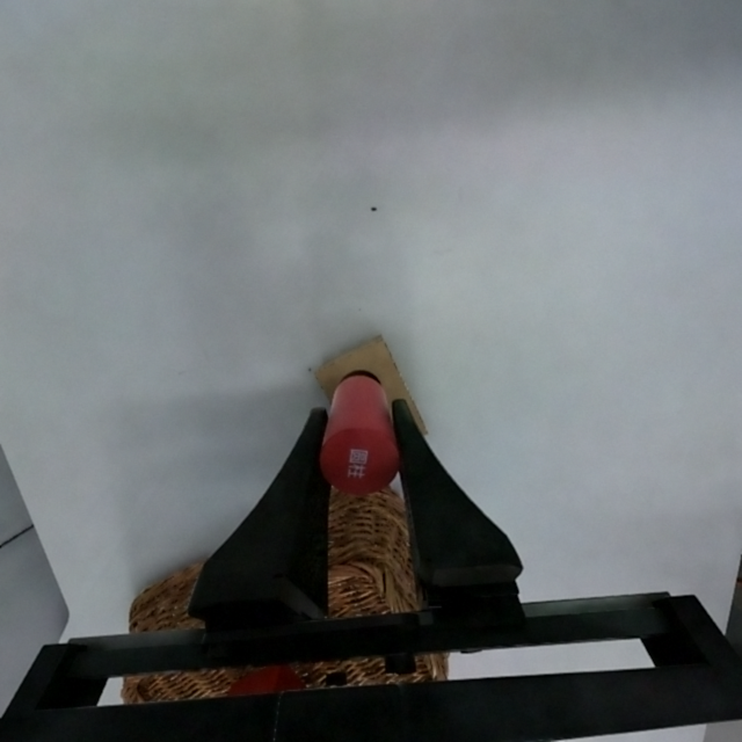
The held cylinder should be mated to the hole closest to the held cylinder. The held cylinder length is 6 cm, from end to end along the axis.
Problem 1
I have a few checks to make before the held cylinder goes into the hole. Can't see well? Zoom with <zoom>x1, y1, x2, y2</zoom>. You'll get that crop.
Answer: <zoom>300, 330, 470, 500</zoom>
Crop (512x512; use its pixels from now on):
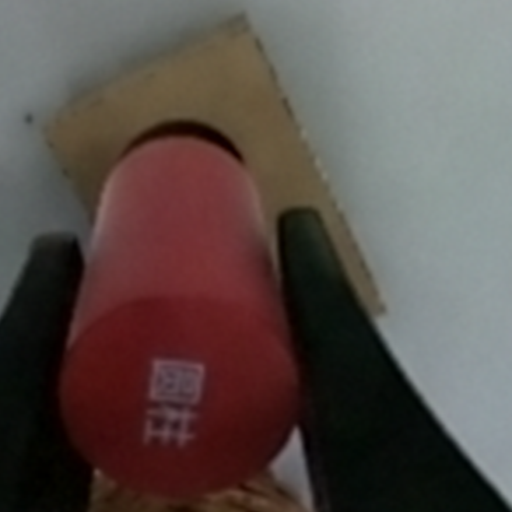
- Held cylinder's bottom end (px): [180, 209]
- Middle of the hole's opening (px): [181, 183]
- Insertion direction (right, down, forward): [0.01, -0.21, 0.98]
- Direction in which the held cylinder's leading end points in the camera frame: [-0.01, -0.29, 0.96]
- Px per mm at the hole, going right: 4.4
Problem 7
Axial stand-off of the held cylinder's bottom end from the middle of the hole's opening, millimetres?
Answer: Unclear from this far: roughly 18 to 39 mm. A closer look would help.
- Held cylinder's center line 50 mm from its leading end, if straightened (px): [162, 330]
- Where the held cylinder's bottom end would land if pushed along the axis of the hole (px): [187, 160]
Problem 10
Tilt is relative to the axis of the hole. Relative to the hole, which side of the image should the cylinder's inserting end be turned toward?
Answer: Right
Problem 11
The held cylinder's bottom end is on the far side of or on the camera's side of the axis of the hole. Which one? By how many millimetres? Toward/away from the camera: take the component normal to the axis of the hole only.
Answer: Camera's side, 5.6 mm
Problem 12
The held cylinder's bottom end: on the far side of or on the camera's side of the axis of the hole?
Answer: Camera's side
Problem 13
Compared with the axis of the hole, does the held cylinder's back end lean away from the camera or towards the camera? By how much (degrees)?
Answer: Away, 4.4 deg
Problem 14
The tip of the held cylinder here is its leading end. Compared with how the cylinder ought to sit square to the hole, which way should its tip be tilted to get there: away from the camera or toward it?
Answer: Away from the camera
